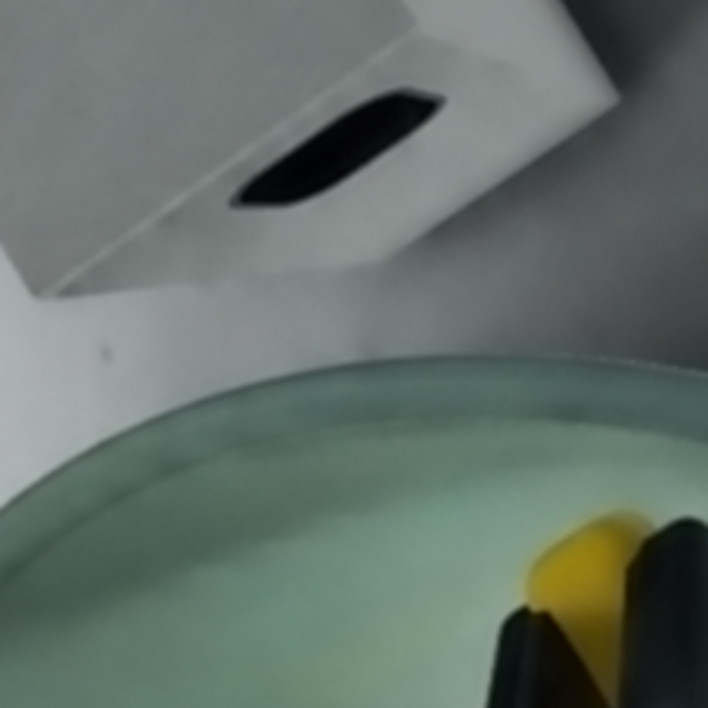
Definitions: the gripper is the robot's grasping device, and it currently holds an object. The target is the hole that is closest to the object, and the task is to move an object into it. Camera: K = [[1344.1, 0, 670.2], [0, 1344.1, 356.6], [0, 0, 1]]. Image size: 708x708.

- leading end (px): [572, 533]
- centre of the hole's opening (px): [341, 151]
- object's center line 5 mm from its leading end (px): [604, 581]
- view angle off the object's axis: 88 degrees
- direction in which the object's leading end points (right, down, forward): [-0.56, -0.82, 0.11]
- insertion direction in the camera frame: [-0.53, -0.85, -0.01]
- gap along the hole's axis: 39.1 mm
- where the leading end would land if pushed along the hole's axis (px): [333, 148]
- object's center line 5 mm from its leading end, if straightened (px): [603, 582]
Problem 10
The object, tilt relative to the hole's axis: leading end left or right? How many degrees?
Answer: left, 1 degree
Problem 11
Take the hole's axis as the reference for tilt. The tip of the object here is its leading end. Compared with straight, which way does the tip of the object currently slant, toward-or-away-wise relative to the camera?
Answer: Away from the camera
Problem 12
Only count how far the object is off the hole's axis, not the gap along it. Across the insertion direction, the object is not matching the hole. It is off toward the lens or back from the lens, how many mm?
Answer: Toward the lens, 2.3 mm.
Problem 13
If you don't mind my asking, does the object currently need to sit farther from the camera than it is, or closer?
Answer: farther
